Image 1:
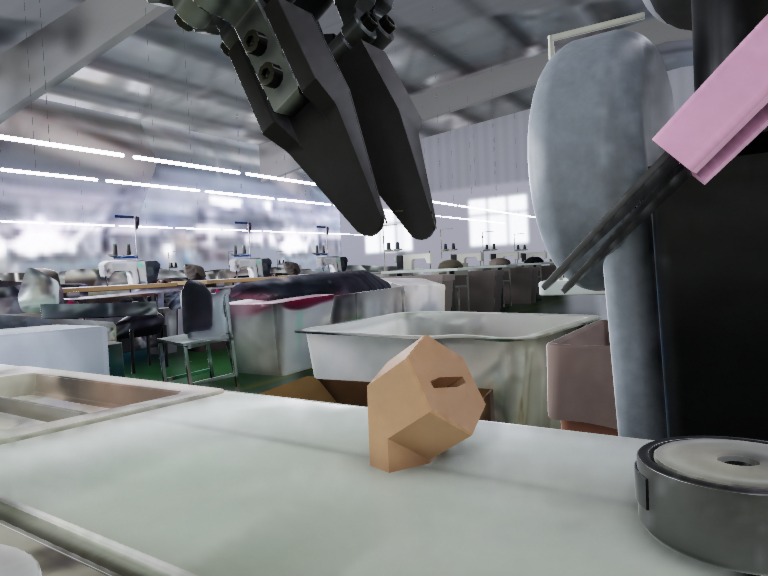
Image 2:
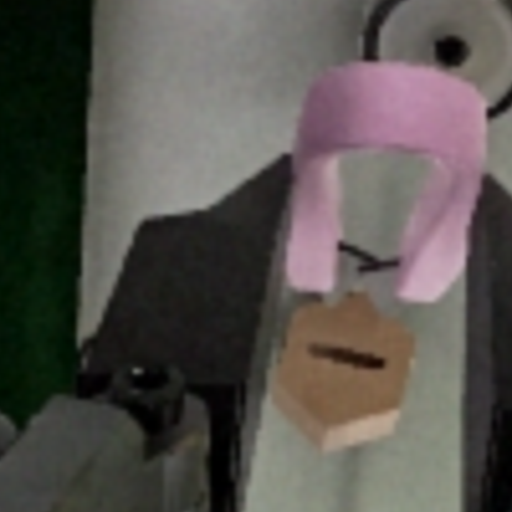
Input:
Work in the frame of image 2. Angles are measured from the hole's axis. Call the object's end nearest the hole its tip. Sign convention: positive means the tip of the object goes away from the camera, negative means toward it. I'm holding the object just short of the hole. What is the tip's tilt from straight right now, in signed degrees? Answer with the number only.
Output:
11

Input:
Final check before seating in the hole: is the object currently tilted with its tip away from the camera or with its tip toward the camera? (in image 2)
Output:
It is tilted with its tip 11° away from the camera.

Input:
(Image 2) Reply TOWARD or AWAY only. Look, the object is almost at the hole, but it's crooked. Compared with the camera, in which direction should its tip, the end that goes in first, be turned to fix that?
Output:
TOWARD

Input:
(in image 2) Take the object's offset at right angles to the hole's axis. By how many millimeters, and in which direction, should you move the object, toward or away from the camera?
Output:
4.2 mm away from the camera

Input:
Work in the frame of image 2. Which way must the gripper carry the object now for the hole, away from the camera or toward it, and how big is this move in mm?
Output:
Away from the camera, 4.2 mm.

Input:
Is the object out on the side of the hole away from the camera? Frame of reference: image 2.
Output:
No
